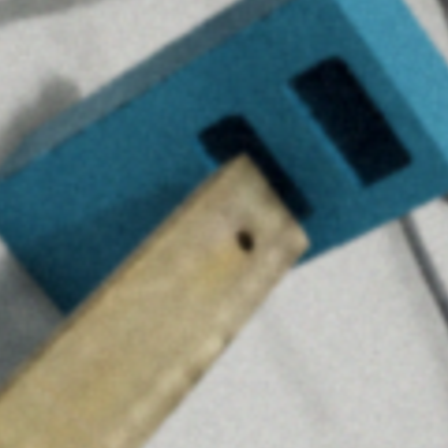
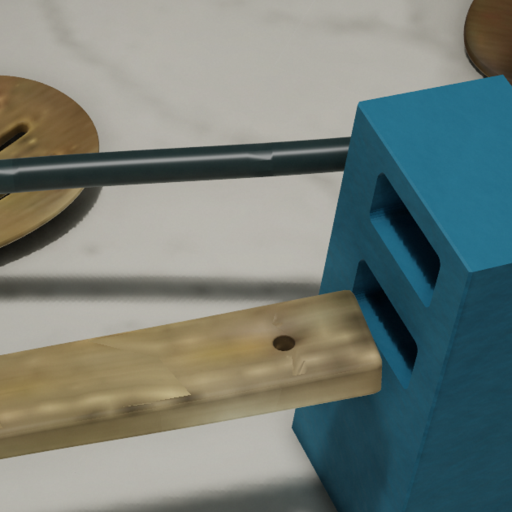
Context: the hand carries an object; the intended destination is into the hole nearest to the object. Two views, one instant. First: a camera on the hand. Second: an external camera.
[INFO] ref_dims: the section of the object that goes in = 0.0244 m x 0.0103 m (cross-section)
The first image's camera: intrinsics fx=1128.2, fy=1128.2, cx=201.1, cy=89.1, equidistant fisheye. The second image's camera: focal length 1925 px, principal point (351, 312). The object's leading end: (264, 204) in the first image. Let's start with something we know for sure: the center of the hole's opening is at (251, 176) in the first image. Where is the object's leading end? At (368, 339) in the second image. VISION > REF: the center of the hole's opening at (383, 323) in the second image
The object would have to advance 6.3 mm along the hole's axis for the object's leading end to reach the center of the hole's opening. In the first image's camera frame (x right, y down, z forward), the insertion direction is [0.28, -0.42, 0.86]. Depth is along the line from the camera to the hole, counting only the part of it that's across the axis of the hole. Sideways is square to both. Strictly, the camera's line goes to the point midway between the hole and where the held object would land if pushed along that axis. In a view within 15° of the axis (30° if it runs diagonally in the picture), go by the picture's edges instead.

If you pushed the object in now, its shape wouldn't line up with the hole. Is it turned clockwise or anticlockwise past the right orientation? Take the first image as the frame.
It's turned anticlockwise past it.

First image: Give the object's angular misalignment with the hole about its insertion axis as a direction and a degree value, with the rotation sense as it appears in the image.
anticlockwise 5 deg
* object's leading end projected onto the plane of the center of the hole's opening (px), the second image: (394, 332)

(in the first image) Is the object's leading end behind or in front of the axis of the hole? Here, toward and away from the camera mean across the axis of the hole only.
behind

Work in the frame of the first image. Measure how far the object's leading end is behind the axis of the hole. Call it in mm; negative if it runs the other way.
1
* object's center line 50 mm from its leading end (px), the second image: (139, 386)
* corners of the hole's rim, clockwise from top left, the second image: (360, 253), (418, 347), (406, 393), (350, 300)
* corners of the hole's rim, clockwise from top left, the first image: (185, 139), (238, 108), (316, 213), (262, 240)
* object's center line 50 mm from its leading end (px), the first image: (147, 329)
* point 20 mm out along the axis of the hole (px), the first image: (226, 225)
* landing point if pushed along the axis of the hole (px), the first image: (271, 189)
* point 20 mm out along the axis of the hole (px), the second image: (300, 343)

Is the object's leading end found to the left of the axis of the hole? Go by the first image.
no

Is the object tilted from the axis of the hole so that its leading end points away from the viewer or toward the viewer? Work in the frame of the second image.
toward

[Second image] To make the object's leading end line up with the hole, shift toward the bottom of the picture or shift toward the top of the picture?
up

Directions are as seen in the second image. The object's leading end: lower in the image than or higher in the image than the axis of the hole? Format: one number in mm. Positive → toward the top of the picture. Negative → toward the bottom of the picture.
-3
